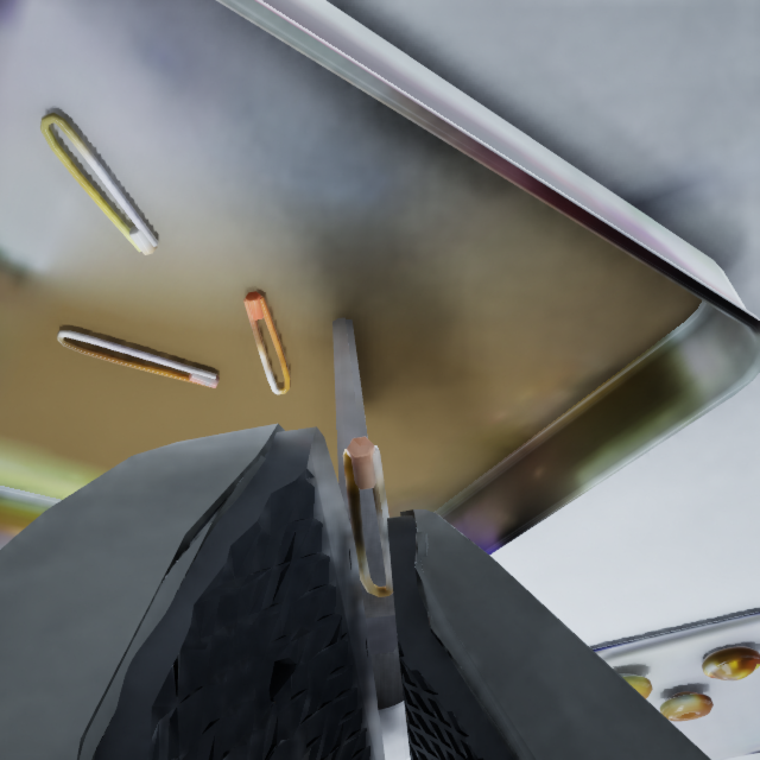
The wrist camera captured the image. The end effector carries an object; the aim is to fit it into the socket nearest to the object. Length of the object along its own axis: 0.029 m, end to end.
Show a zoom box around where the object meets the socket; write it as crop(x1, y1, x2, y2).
crop(240, 470, 490, 720)
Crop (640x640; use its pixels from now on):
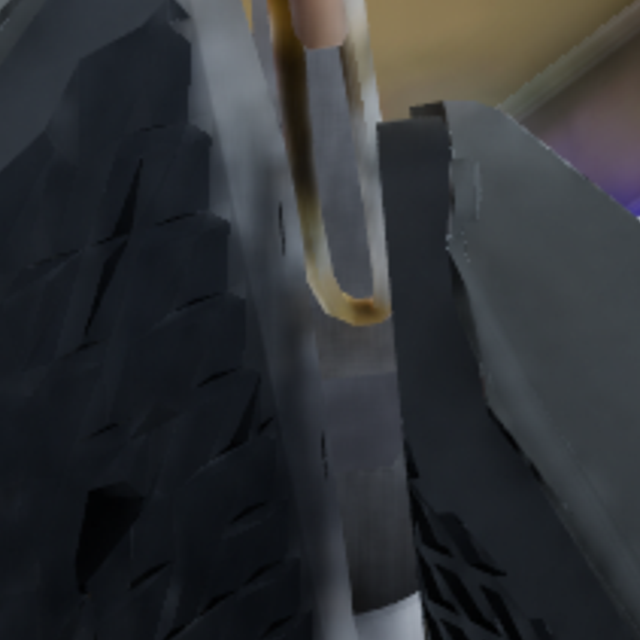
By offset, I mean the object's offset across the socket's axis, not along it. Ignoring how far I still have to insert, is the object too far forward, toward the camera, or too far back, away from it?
It's too far back.
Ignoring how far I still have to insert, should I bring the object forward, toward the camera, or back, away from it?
I should bring it forward.
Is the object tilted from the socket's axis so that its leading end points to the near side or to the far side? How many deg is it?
near side, 0.3°
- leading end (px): (363, 319)
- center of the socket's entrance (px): (330, 425)
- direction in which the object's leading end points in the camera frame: [0.06, 0.65, 0.76]
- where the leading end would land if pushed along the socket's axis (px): (364, 329)
